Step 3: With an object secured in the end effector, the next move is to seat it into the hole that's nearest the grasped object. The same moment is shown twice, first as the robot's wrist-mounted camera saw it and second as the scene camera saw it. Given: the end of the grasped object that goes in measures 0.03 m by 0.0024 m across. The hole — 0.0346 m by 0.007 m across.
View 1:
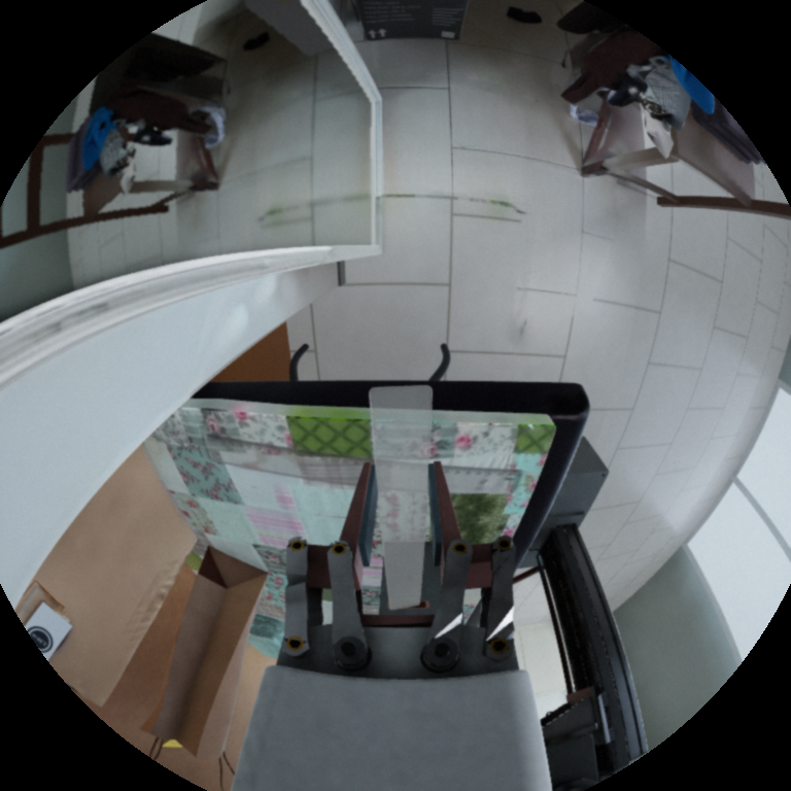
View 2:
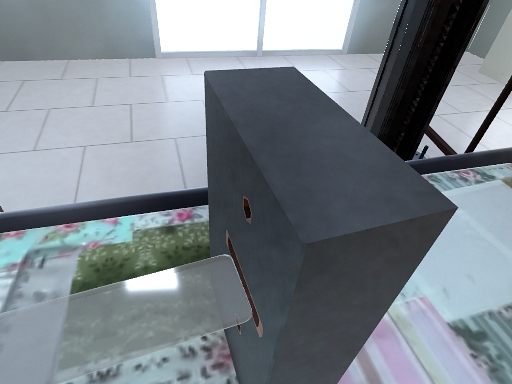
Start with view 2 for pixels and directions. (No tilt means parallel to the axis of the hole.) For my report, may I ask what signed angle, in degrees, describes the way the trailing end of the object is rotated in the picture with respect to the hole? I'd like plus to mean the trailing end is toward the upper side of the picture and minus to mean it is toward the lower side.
-2°

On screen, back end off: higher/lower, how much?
Lower, 2°

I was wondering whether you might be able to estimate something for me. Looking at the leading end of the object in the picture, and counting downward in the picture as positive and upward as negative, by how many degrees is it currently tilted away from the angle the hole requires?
-2°

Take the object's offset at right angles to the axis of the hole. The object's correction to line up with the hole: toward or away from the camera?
Away

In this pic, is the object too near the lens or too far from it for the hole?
Too near

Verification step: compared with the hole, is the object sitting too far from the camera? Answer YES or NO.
NO

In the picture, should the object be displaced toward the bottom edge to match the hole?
No

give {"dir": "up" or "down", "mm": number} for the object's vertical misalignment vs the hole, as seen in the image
{"dir": "down", "mm": 1.3}

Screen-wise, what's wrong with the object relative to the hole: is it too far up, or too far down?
It's too far down on the screen.

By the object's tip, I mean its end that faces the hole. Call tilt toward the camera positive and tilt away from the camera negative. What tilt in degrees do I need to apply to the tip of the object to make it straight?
-5°

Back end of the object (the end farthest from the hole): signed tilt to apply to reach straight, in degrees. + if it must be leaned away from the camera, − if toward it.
-5°
